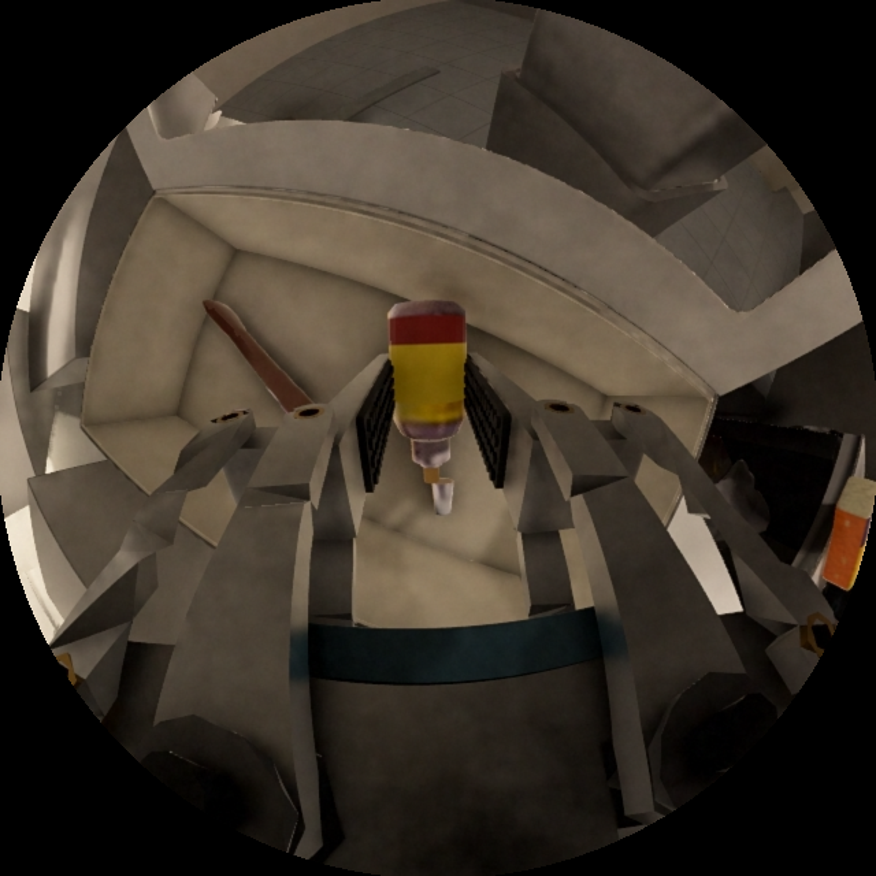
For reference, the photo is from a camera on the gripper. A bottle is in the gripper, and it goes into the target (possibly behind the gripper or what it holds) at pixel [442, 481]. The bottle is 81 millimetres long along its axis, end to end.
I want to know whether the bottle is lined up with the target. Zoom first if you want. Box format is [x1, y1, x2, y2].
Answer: [370, 380, 510, 520]
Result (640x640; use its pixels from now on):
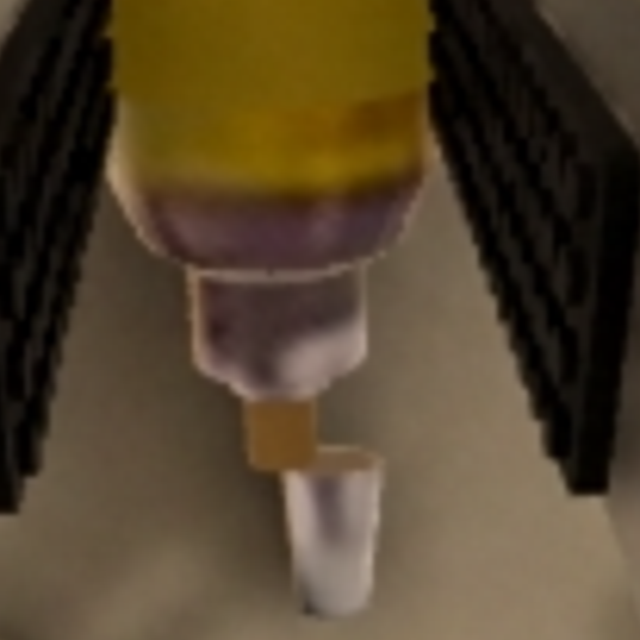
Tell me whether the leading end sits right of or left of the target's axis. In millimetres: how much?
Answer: 5.1 mm left
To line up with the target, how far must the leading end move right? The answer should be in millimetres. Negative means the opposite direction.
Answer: 5.1
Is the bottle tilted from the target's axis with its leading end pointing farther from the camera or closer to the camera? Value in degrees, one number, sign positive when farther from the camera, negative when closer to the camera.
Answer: 9.9
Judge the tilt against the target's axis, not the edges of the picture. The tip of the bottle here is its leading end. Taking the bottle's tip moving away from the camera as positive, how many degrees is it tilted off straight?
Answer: 9.9°
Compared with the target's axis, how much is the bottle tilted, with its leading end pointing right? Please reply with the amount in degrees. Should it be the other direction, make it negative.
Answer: 0.6
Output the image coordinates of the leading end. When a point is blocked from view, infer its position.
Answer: (282, 456)
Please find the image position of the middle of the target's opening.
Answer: (331, 462)
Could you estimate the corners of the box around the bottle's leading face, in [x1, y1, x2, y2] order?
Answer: [247, 440, 318, 472]
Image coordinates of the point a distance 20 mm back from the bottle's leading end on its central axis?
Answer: (276, 276)
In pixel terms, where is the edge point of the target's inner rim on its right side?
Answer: (372, 461)
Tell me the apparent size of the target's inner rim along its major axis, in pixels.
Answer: 82
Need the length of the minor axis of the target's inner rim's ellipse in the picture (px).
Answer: 24
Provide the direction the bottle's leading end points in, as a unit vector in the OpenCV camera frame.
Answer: [0.02, 0.94, 0.33]
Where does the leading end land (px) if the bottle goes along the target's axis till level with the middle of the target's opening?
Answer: (283, 463)
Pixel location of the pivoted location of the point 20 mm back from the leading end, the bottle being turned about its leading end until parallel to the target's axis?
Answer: (279, 267)
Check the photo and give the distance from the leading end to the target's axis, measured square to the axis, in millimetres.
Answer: 5.1
